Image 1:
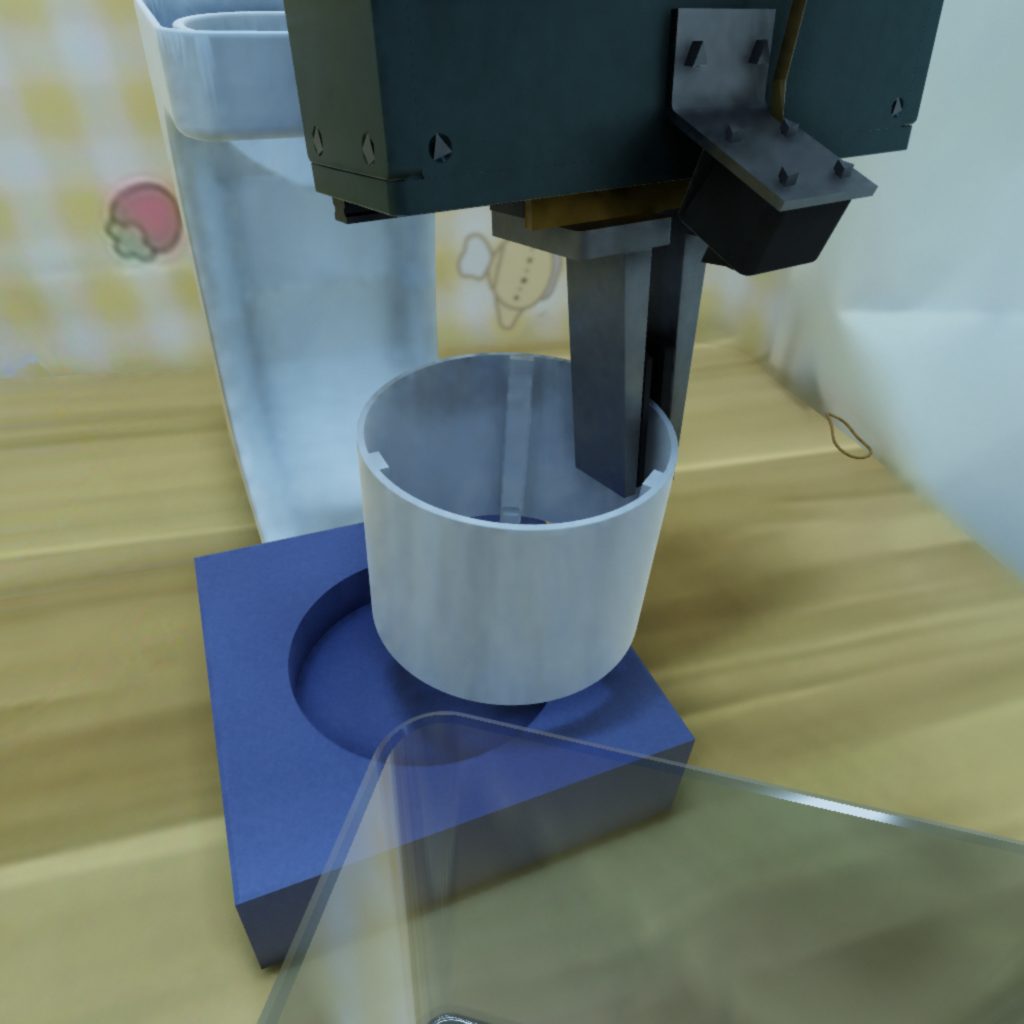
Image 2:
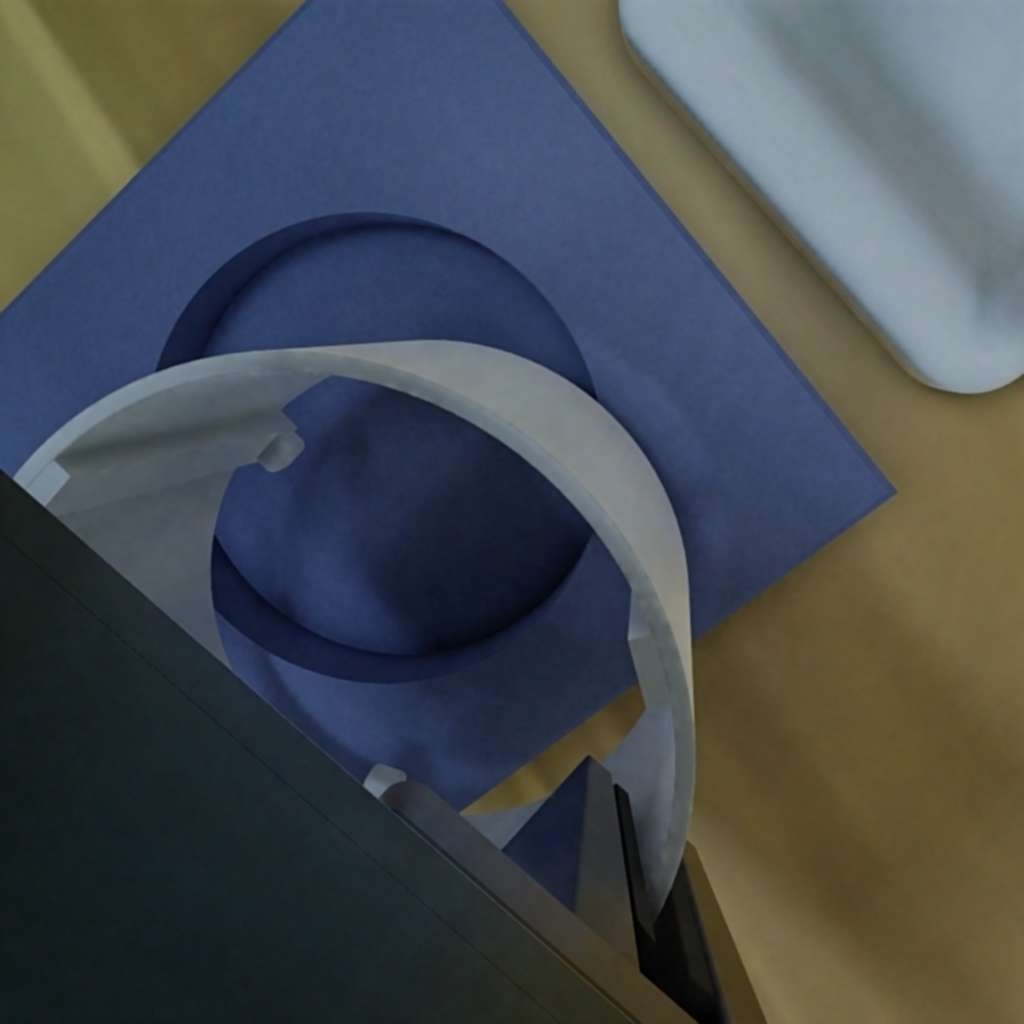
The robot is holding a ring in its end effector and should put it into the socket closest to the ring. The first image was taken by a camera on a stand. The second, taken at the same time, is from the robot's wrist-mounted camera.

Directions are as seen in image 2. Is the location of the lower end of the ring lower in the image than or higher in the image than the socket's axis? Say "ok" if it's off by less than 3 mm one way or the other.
Lower
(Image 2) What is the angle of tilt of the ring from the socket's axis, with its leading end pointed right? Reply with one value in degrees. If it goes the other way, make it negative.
0.4
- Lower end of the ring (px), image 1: (506, 594)
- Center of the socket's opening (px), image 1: (426, 646)
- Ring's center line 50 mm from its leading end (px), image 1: (515, 464)
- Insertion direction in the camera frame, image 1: [-0.05, 0.78, 0.62]
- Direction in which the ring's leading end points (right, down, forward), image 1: [-0.06, 0.77, 0.63]
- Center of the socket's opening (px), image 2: (367, 457)
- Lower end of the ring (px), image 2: (434, 593)
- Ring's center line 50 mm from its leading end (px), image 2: (335, 704)
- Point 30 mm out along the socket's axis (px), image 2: (309, 481)
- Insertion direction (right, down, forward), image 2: [0.15, -0.17, 0.97]
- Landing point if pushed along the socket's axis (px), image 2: (454, 572)
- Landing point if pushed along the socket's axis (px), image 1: (503, 628)
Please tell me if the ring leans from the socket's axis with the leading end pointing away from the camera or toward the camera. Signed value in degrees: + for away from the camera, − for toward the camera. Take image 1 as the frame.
0.5
